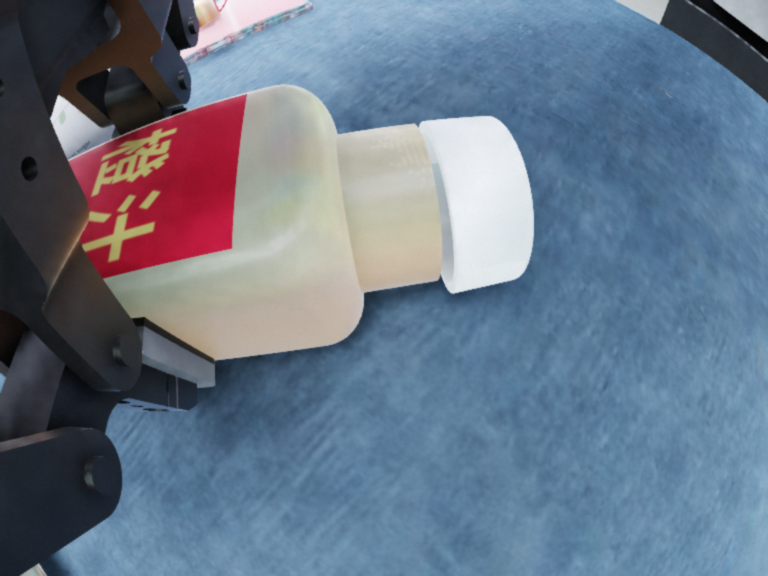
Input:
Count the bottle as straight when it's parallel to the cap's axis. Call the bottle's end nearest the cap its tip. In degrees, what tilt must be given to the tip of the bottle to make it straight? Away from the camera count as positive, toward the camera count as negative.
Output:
-2.4°
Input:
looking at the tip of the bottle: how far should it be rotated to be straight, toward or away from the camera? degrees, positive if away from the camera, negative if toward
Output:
-2.4°
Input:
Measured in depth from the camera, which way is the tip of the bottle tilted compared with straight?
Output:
Away from the camera
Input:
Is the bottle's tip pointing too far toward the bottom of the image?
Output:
Yes
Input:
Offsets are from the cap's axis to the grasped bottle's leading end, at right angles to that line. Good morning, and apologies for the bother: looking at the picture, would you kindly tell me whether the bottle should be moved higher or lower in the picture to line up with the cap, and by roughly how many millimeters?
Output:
Lower, by 1.6 mm
